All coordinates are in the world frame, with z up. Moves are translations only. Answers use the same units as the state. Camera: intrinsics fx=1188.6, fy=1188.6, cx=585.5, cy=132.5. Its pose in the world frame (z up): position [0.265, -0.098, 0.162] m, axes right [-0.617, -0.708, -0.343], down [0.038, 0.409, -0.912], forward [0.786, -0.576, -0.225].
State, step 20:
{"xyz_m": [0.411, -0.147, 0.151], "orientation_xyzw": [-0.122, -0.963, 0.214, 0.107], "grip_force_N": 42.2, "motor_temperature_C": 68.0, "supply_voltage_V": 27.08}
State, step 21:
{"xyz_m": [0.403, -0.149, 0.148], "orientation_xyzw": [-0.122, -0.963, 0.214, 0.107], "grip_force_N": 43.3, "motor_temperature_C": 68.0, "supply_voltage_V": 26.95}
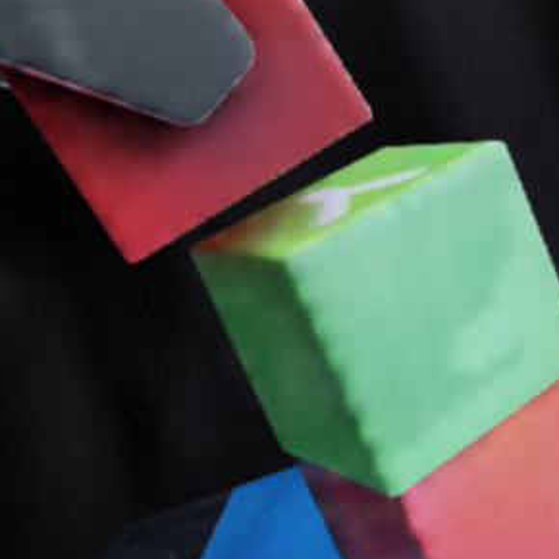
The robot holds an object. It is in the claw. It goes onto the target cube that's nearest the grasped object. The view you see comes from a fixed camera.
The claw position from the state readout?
[0.403, -0.149, 0.148]
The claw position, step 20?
[0.411, -0.147, 0.151]
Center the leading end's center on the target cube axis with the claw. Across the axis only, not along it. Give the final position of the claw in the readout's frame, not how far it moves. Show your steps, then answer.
Now at [0.403, -0.149, 0.148]
Move by [-0.006, -0.007, 0.000]
x: 0.403 - 0.006 = 0.397
y: -0.149 - 0.007 = -0.156
z: 0.148 + 0.000 = 0.148
Answer: [0.397, -0.156, 0.148]
